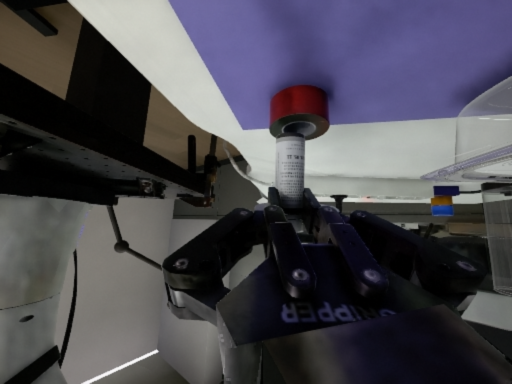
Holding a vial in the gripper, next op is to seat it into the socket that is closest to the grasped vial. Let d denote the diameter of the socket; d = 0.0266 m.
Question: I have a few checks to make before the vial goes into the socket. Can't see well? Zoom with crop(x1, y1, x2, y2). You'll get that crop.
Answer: crop(220, 100, 400, 280)
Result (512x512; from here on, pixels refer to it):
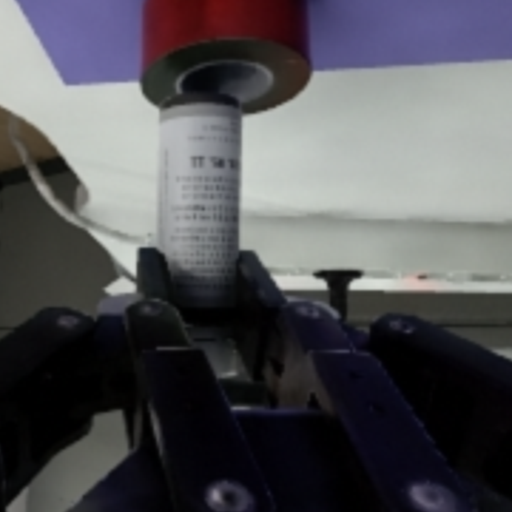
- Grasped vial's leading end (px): (200, 101)
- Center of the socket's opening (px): (223, 85)
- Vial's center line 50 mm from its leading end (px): (196, 273)
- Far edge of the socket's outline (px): (222, 104)
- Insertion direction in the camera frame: [0.04, -0.99, 0.16]
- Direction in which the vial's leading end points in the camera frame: [0.02, -1.00, -0.01]
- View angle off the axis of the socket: 63°
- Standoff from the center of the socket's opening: 10.5 mm
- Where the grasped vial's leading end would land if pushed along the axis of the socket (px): (200, 68)
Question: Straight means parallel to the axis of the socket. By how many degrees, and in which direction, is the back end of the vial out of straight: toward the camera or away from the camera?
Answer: 10°, away from the camera
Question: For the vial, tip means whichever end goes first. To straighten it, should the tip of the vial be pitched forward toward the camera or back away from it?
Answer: The tip should be pitched back away from the camera.
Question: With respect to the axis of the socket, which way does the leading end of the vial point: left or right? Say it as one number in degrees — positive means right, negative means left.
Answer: 1
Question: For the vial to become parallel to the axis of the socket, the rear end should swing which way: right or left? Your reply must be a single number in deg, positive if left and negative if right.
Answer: -1
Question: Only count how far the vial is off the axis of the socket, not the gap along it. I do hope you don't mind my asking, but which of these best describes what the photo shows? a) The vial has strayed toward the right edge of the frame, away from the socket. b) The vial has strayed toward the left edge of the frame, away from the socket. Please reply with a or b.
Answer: b
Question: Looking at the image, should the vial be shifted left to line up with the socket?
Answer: No
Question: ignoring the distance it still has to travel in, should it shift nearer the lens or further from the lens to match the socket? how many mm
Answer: further from the lens, 11.4 mm
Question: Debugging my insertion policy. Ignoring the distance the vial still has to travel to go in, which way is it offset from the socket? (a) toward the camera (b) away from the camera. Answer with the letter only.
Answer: a
